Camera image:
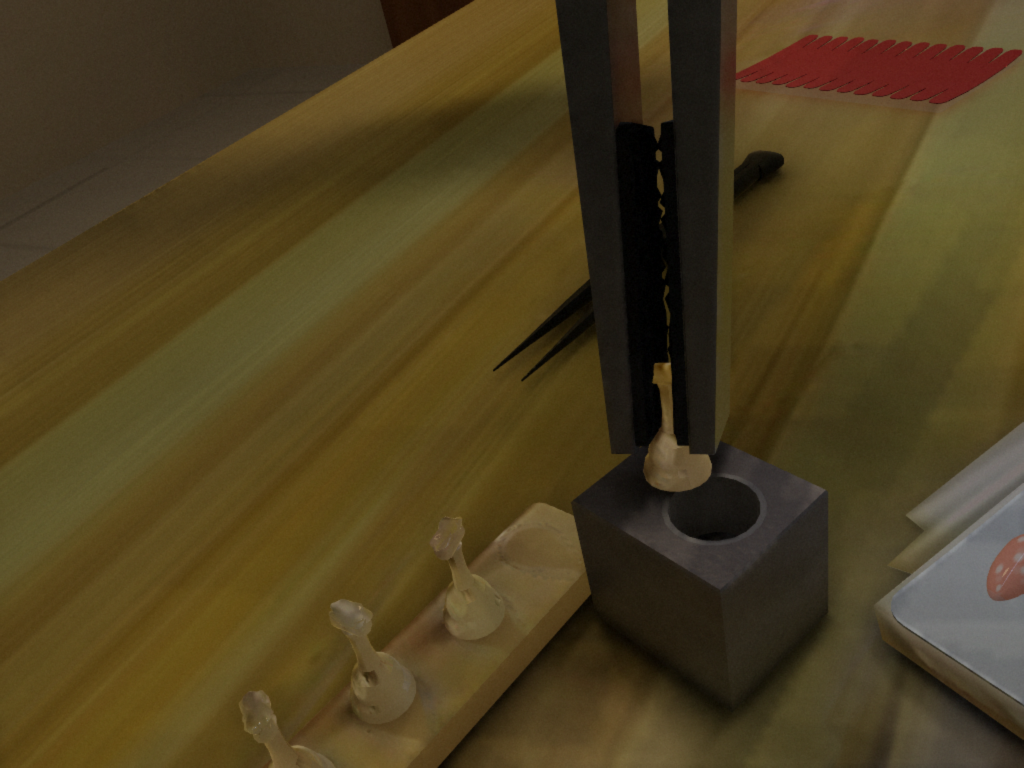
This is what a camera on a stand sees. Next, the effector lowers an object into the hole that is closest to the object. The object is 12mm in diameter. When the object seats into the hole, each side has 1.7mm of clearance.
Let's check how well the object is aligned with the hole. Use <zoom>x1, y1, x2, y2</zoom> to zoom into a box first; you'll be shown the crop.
<zoom>550, 310, 830, 590</zoom>
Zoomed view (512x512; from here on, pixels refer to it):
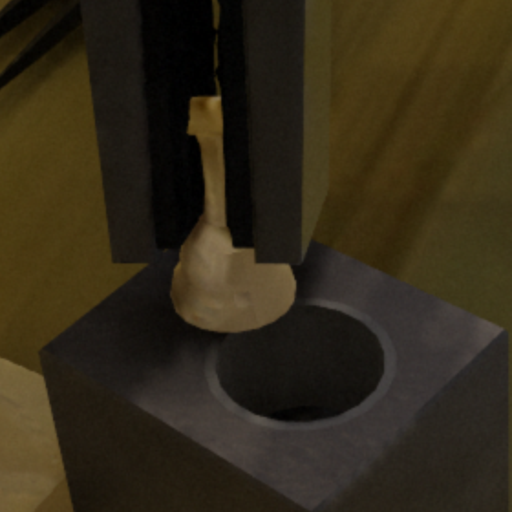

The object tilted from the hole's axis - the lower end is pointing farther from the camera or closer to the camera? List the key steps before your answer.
If it were straight, the object would be seen about 48° from end-on
It's seen about 53° from end-on
Its back end leans 53 - 48 = 5° farther from the camera, so its lower end points closer to the camera
Answer: Closer

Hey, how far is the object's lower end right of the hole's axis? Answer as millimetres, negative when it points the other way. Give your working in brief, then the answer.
Lower end at (233, 294), hole at (299, 361)
Gap along the axis ≈ 0.8 mm
Pushed straight in, it lands at (234, 300)
Its miss has a component of 57.5 px left
Scale that way ≈ 10.58 px/mm
Offset = 57.5 / 10.58 = 5.4 mm
Answer: -5.4

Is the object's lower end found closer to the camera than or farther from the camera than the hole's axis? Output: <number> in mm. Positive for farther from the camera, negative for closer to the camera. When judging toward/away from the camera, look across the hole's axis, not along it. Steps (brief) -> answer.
Lower end at (233, 294), hole at (299, 361)
Gap along the axis ≈ 0.8 mm
Pushed straight in, it lands at (234, 300)
Its miss has a component of 66.5 px farther from the camera
Scale that way ≈ 7.16 px/mm
Offset = 66.5 / 7.16 = 9.3 mm
Answer: 9.3
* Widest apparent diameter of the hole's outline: 168 px
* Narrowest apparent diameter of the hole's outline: 116 px
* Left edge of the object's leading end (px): (171, 299)
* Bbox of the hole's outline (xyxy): [216, 305, 384, 421]
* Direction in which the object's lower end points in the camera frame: [0.18, 0.85, 0.49]
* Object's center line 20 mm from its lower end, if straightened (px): (212, 131)
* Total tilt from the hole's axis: 5°
